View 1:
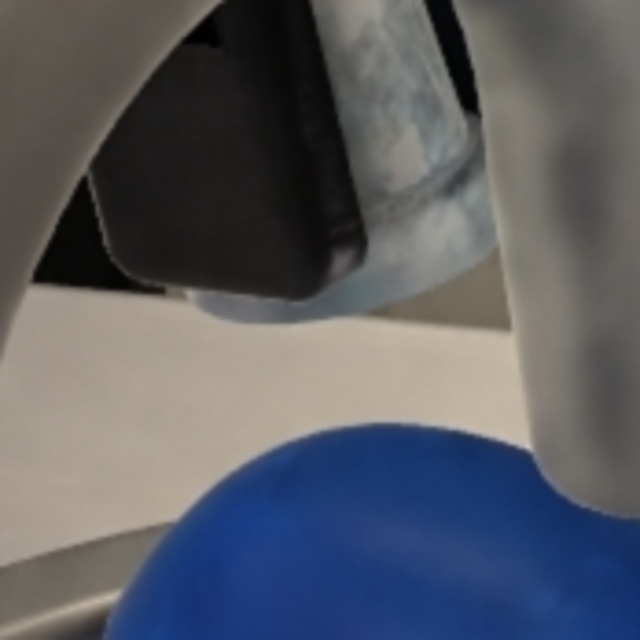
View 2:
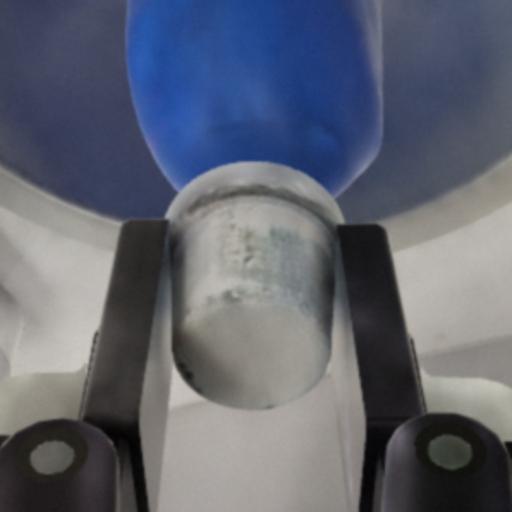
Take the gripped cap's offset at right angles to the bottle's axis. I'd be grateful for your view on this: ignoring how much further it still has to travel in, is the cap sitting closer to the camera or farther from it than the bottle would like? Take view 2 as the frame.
closer
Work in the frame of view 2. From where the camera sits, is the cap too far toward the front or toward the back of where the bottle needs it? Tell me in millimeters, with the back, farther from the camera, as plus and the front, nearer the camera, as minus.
-3 mm
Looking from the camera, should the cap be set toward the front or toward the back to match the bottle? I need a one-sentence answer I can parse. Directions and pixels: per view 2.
It should be set toward the back.
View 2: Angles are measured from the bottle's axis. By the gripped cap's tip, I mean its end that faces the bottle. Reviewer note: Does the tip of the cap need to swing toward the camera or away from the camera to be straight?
The tip needs to swing 13° toward the camera.
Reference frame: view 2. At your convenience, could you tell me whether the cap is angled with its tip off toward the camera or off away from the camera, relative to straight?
Away
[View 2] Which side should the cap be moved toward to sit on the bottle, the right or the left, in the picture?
left
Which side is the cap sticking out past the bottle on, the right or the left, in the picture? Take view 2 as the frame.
right
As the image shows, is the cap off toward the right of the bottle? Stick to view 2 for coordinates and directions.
Yes
